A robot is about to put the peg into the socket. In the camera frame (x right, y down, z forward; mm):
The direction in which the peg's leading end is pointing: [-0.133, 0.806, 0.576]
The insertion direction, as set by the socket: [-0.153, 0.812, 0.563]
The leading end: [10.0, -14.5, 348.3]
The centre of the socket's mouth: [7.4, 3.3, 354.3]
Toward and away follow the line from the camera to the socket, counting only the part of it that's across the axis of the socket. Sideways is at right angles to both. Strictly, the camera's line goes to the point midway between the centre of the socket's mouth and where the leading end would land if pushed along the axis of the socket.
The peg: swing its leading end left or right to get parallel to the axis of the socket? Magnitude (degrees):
1 degree left
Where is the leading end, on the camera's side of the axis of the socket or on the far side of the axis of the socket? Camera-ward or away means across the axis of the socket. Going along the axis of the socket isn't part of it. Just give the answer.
Far side
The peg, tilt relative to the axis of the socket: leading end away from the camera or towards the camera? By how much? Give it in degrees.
1 degree away
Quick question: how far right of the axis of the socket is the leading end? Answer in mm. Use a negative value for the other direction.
-1
